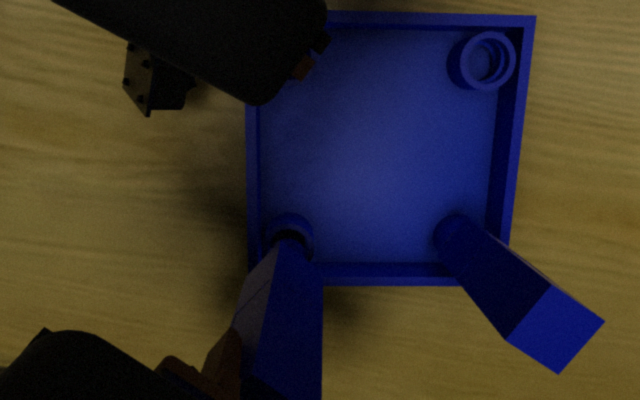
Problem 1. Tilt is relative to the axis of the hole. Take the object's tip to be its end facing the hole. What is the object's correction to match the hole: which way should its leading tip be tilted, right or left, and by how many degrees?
Left, 2 degrees

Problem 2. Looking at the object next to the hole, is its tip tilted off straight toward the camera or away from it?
Its tip is tilted off toward the camera.

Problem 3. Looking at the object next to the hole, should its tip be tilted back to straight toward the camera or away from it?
Its tip should be tilted back away from the camera.

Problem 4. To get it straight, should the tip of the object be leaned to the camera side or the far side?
Lean it 7° to the far side.
